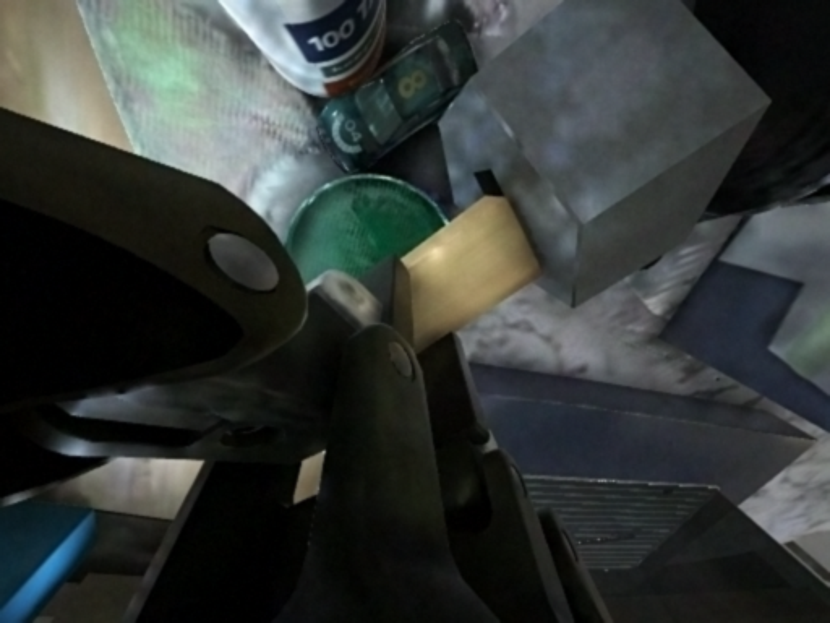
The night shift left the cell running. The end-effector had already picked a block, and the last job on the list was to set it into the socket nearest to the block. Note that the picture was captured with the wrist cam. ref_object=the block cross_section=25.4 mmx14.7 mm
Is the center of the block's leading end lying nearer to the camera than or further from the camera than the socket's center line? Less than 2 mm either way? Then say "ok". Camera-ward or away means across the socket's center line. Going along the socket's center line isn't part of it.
nearer
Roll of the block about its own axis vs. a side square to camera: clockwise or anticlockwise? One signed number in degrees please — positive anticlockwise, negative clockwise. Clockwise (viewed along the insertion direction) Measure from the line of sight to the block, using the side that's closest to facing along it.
-24
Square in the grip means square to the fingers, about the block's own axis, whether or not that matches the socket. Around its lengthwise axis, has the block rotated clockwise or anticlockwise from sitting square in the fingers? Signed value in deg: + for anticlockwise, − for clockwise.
+3
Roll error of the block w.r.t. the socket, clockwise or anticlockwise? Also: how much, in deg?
1° clockwise
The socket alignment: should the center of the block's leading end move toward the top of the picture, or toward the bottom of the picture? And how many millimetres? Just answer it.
8 mm up
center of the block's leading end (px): (515, 233)
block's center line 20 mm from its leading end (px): (458, 273)
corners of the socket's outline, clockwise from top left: (472, 172), (491, 169), (531, 252), (508, 242)
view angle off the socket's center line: 74°
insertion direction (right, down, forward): [0.82, -0.55, -0.17]
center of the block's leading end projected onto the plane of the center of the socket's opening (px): (520, 230)
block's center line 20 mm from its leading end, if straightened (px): (457, 272)
